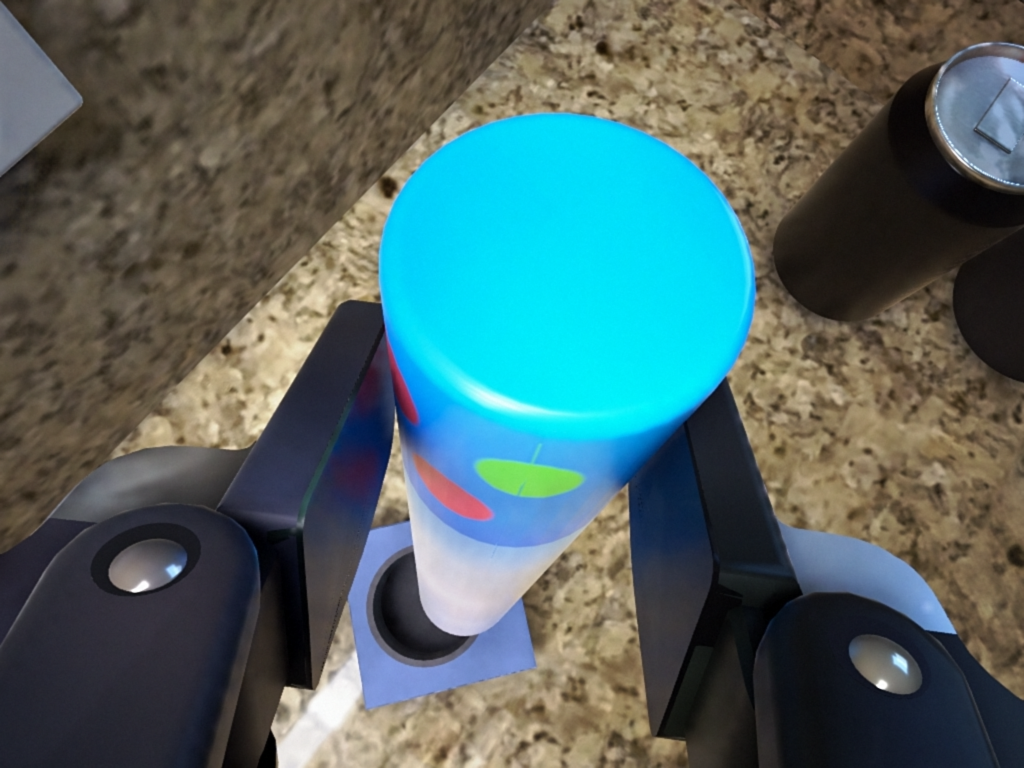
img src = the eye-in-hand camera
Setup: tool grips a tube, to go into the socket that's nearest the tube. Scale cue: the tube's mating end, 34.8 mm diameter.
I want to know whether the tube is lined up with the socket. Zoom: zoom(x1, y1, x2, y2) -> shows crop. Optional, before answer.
zoom(300, 410, 650, 760)
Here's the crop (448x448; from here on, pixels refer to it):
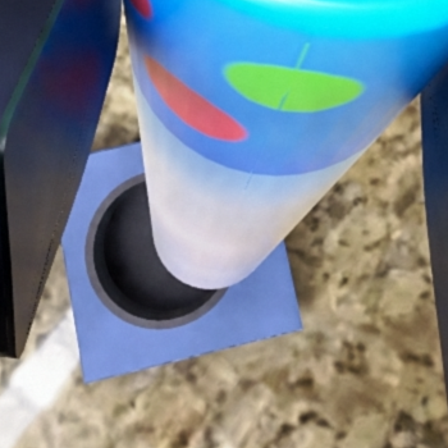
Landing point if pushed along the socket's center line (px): [212, 226]
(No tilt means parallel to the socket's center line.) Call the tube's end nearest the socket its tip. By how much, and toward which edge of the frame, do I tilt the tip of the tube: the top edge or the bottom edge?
9° toward the top edge
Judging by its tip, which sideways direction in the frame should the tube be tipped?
Right
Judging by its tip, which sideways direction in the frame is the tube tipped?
Left
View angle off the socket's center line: 5°
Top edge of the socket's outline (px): [164, 177]
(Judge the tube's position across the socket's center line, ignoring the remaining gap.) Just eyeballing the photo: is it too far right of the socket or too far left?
It's too far right.
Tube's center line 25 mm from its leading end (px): [214, 214]
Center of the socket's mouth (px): [162, 247]
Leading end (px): [212, 227]
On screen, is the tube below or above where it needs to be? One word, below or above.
above
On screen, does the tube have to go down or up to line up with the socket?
Down
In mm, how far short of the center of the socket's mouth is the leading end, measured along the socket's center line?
Unclear from nearly end-on: about 2 to 31 mm. A side view would settle it.
